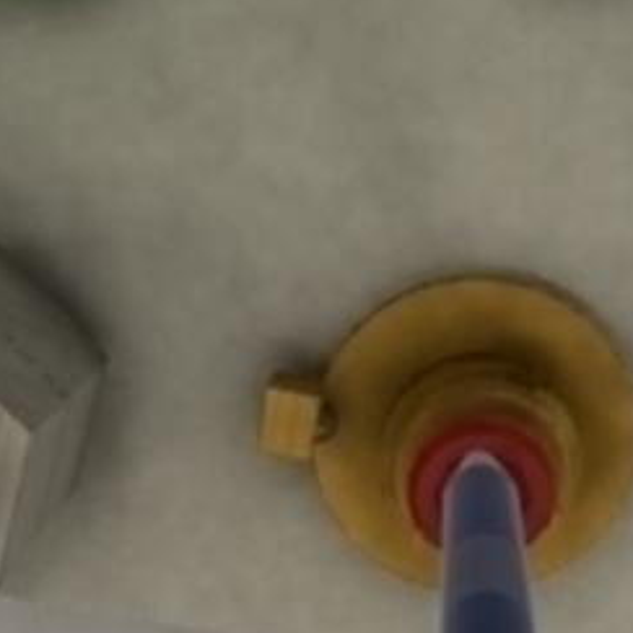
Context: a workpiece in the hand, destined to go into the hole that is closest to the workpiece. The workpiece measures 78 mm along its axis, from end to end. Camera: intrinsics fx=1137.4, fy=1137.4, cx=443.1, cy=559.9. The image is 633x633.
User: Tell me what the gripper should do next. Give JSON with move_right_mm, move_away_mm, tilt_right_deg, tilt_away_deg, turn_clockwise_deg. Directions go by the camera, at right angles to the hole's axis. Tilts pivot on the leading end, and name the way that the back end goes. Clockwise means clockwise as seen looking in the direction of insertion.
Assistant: {"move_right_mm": -0.1, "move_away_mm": 5.4, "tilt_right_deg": 2, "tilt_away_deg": 0, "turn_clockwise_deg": 0}
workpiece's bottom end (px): (479, 464)
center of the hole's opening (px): (482, 497)
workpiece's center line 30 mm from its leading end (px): (484, 575)
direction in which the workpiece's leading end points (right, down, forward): [0.01, -0.41, 0.91]
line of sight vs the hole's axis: 21°
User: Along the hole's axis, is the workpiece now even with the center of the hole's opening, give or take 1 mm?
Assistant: no
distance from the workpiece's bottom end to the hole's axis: 5.4 mm
